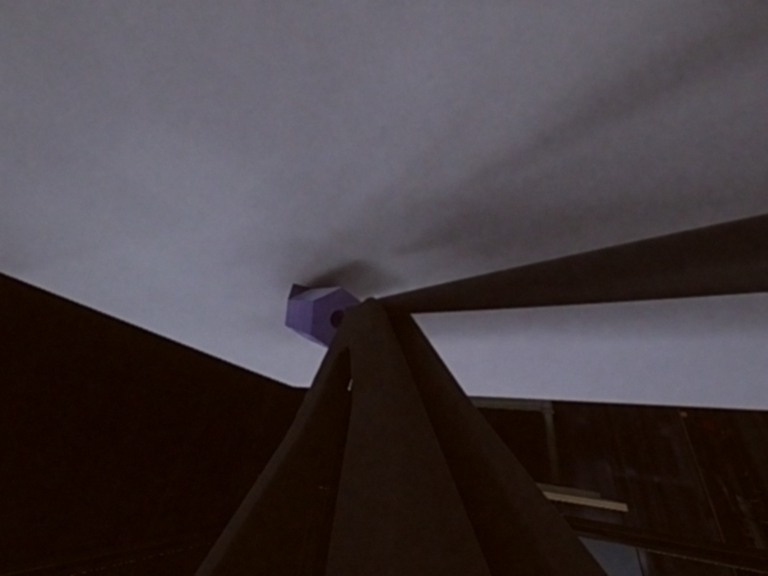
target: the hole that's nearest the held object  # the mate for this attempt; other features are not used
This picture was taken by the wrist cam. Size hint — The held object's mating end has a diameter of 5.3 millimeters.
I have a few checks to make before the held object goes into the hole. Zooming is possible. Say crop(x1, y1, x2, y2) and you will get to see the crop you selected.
crop(290, 260, 390, 360)
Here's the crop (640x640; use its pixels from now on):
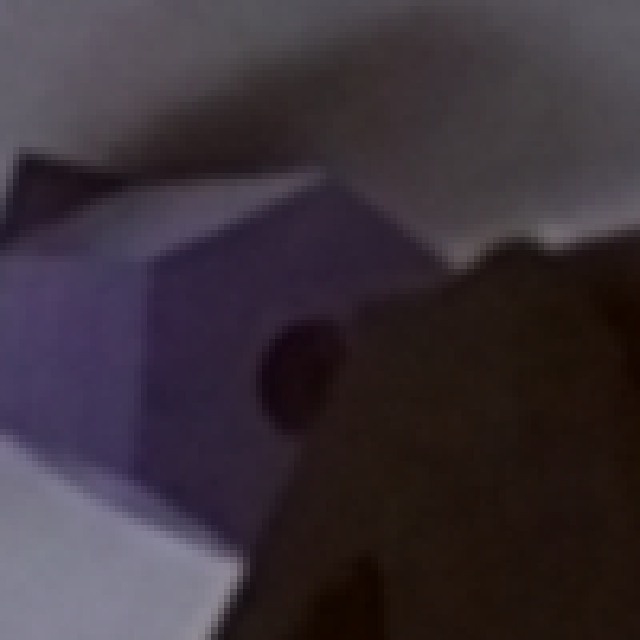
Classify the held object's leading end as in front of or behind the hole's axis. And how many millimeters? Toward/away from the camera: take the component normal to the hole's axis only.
4 mm in front
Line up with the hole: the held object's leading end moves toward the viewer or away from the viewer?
Away
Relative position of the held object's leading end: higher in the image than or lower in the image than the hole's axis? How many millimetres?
4 mm higher
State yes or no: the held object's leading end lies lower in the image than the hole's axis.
No
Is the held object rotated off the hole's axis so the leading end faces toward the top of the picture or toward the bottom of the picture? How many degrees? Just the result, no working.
6° down
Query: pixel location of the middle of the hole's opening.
(317, 380)
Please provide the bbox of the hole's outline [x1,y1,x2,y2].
[256, 316, 377, 445]
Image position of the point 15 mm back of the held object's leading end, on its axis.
(490, 310)
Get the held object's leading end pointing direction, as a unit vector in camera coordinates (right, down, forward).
[-0.50, 0.12, 0.86]
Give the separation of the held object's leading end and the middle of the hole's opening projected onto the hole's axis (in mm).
17
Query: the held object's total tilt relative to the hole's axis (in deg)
6
